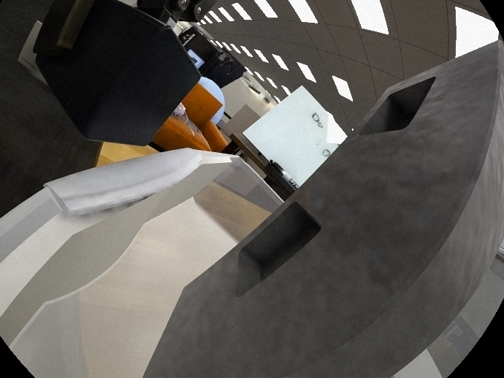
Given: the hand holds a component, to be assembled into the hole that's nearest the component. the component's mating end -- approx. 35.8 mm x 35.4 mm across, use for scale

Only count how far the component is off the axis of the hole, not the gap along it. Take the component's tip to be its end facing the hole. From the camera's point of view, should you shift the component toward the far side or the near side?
The far side
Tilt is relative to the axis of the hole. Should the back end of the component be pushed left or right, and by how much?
Right, 5°
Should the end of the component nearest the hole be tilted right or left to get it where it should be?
left
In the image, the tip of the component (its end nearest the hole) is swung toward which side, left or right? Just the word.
right
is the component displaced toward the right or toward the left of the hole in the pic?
toward the right
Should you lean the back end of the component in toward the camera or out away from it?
toward
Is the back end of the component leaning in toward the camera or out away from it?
away
